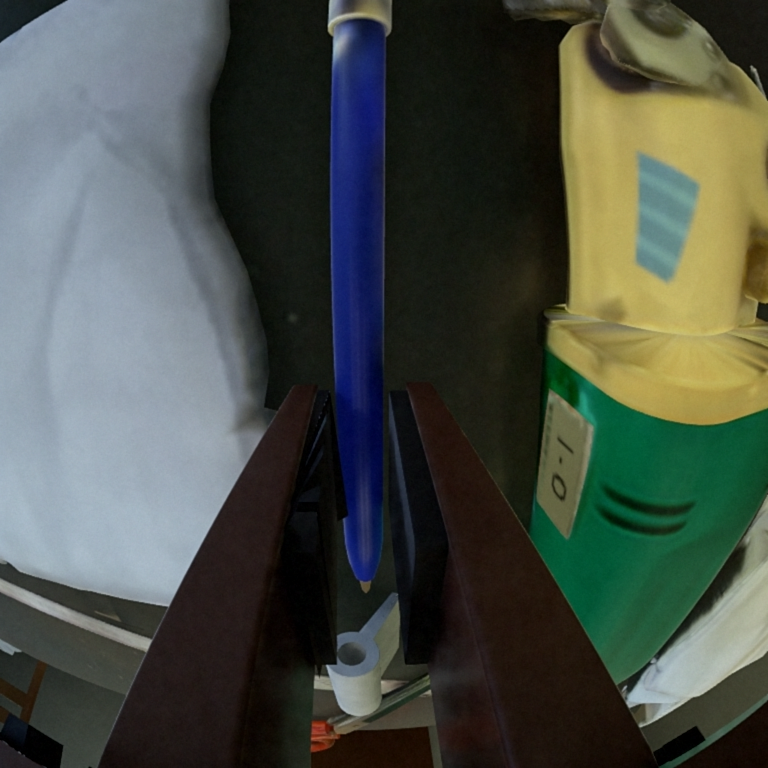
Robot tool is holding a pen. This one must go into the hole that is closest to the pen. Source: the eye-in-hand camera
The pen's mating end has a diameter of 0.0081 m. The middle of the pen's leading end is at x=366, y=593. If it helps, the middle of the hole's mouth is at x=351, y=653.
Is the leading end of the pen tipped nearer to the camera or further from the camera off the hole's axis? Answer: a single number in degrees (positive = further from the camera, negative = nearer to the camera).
0

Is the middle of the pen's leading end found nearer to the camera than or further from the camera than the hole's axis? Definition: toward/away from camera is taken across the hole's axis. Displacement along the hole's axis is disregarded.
further

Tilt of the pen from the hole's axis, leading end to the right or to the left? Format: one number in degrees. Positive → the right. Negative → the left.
-1

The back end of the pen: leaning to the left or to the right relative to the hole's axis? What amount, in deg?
right, 1°

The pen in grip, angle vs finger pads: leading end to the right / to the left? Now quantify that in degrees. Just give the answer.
0°
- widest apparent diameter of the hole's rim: 29 px
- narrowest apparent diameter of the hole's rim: 24 px
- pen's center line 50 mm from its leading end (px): x=359, y=419
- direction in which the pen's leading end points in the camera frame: [0.00, 0.93, 0.38]
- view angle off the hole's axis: 28°
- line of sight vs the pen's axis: 36°
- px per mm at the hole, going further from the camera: 2.7
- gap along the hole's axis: 31.2 mm
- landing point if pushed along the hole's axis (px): x=370, y=648
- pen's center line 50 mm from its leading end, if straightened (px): x=356, y=419
